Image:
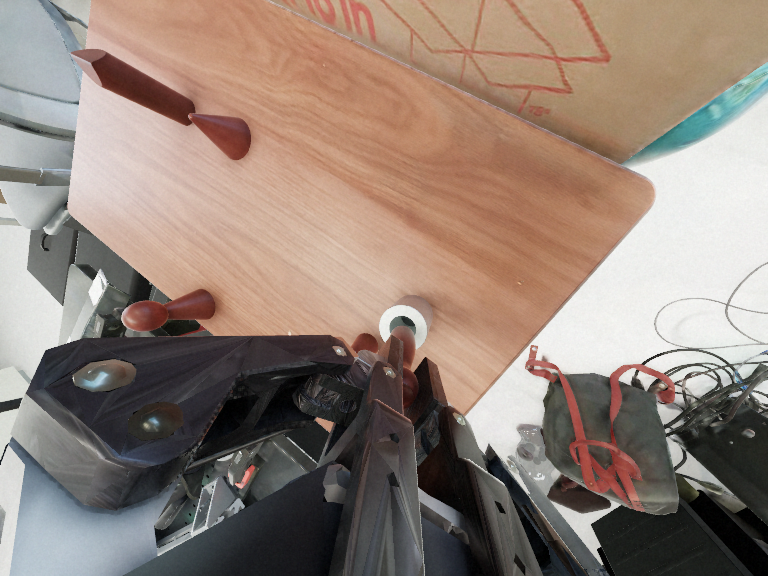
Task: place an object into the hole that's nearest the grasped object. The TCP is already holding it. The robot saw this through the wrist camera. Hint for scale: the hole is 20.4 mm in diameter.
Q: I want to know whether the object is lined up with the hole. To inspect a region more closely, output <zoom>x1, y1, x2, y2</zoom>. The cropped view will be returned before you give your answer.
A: <zoom>360, 300, 460, 400</zoom>
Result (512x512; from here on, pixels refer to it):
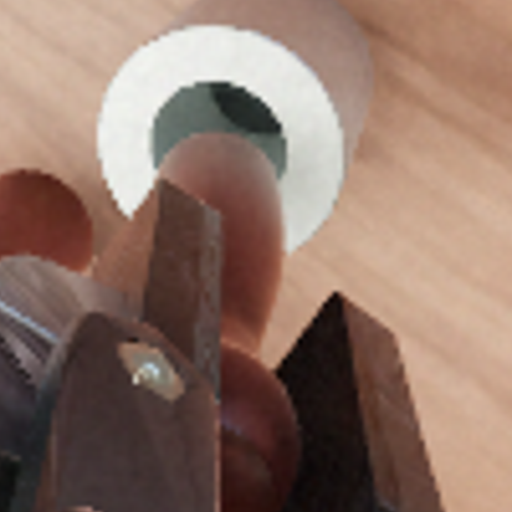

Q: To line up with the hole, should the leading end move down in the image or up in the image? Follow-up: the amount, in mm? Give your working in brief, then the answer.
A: Leading end at (216, 189), hole at (217, 148)
Gap along the axis ≈ 2.7 mm
Pushed straight in, it lands at (220, 182)
Its miss has a component of 33.6 px down in the image
Scale that way ≈ 6.61 px/mm
Offset = 33.6 / 6.61 = 5.1 mm
So: 5.1 mm up

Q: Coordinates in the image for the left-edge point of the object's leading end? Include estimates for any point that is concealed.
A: (154, 187)

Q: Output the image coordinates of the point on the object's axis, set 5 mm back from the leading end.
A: (215, 202)

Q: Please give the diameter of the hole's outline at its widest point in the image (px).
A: 143

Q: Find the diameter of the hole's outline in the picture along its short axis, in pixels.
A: 130

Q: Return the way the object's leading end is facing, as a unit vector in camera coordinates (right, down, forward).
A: [0.10, -0.15, 0.98]

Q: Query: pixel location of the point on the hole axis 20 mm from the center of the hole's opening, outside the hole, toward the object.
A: (183, 198)

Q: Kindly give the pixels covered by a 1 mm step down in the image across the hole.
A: 6.6

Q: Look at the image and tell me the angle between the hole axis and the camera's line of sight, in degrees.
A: 23
